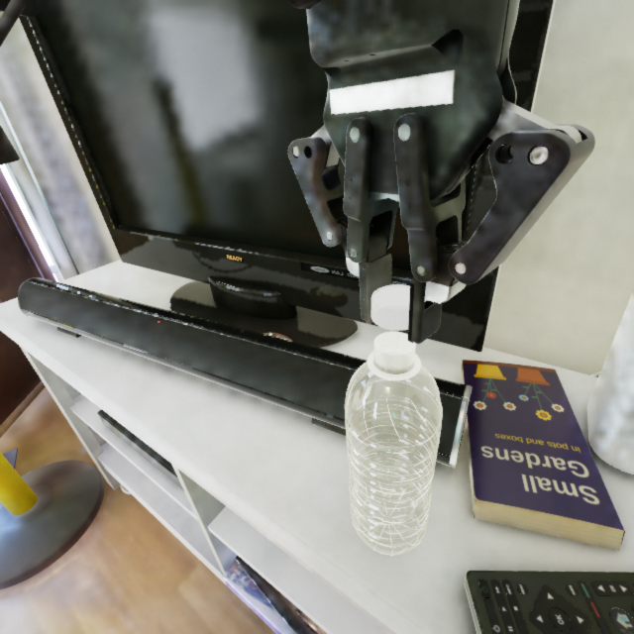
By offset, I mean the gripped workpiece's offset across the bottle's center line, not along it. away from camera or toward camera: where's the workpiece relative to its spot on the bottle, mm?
away from camera, 2.1 mm
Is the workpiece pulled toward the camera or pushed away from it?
pushed
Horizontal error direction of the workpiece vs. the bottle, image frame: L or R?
R
